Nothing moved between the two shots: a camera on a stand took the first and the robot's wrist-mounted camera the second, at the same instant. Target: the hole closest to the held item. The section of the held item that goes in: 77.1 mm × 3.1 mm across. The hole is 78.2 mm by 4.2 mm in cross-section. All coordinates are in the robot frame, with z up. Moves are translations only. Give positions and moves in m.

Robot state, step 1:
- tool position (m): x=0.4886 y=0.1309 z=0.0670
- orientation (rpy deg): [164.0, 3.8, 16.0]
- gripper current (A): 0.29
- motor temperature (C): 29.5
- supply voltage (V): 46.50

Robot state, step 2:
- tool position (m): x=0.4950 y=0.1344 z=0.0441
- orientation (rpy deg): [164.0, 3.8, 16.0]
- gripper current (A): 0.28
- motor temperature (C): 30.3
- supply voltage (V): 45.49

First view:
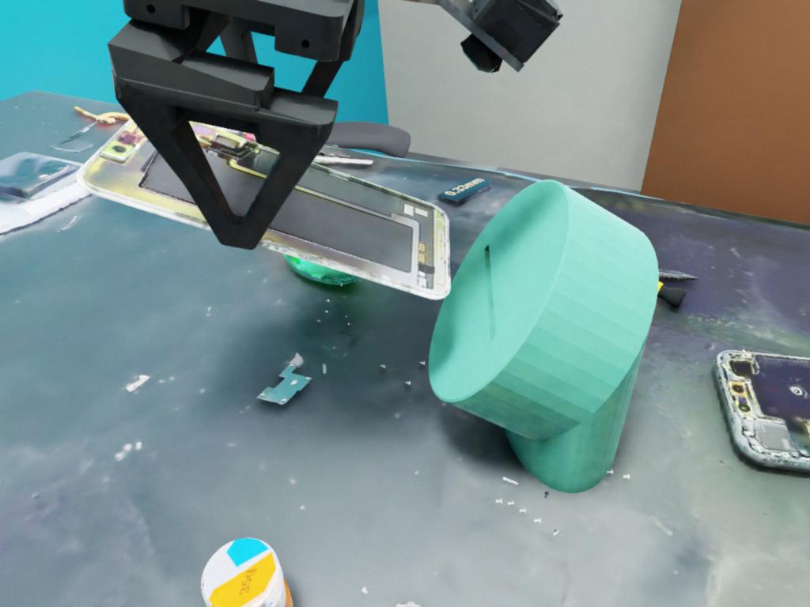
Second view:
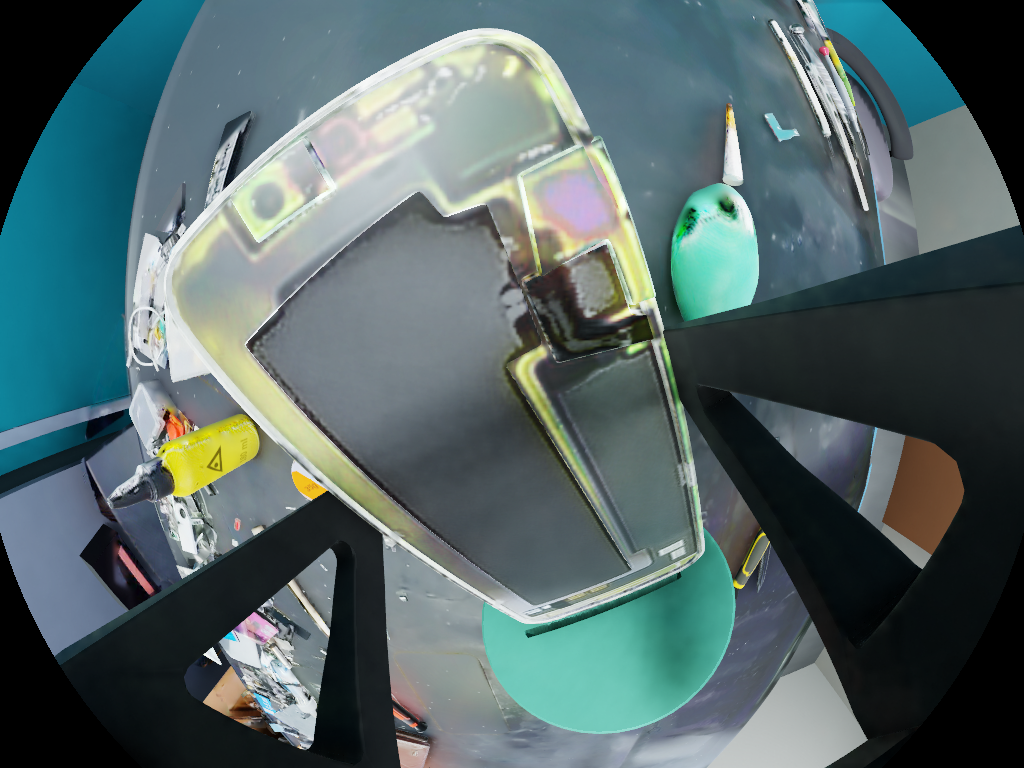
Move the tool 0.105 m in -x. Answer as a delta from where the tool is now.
x=-0.1050 y=0.0000 z=0.0000
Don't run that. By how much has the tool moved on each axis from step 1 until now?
x=0.0064 y=0.0035 z=-0.0229
